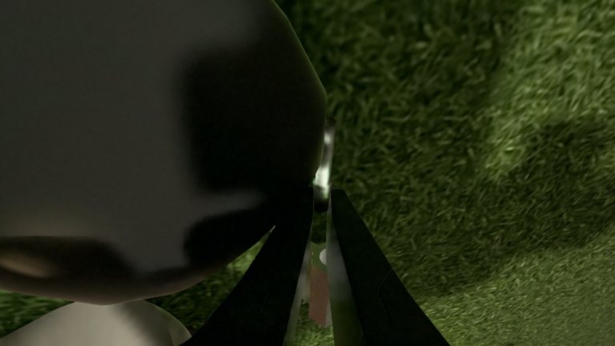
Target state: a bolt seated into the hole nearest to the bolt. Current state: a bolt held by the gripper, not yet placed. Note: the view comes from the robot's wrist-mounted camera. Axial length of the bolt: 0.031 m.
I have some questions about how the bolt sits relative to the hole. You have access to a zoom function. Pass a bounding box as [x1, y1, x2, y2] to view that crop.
[200, 106, 440, 346]
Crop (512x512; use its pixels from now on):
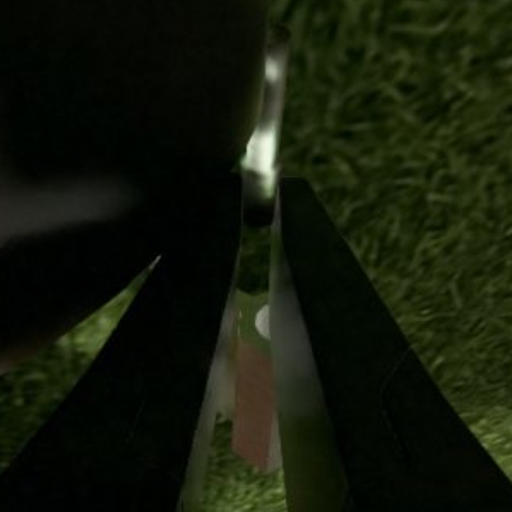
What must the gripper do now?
Shift the bolt 5.2 mm to the right and 3.2 mm further from the camera. Then slide it straight in.
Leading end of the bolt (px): [257, 212]
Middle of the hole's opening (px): [280, 322]
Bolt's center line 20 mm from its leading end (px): [266, 105]
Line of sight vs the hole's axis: 37 degrees
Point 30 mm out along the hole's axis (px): [294, 196]
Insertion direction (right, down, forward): [-0.03, 0.76, 0.65]
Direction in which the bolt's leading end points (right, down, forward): [-0.04, 0.75, 0.67]
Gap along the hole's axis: 29.3 mm
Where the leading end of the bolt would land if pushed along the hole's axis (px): [248, 334]
